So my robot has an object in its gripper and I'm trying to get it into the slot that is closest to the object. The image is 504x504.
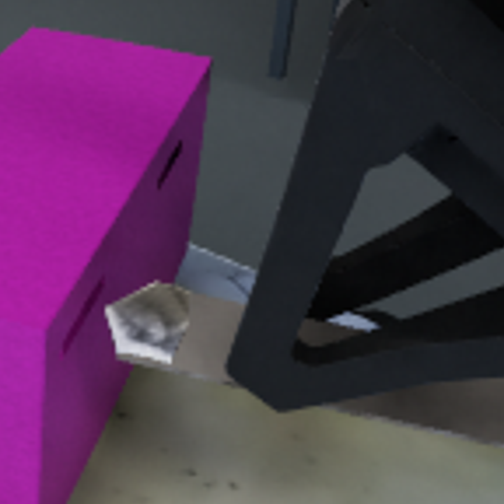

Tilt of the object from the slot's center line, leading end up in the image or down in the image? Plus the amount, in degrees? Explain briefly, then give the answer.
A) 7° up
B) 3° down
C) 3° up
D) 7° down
Leading end at (105, 311)
50 mm back along its center line: (343, 364)
If it were straight, that would be at (339, 375)
The difference has a component of 11.0 px up in the image
At about 5.08 px/mm, that's 11.0 / 5.08 = 2.2 mm
Its tail end leans asin(2.2 / 50) = 3° that way, so its leading end points down in the image
Answer: B
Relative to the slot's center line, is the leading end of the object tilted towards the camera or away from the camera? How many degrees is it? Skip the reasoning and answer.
away, 2°
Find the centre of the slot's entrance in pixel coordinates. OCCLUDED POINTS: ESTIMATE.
(83, 313)
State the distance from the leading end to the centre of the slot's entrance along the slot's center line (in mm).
5.6 mm
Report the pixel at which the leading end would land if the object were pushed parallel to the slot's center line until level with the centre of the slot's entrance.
(79, 304)
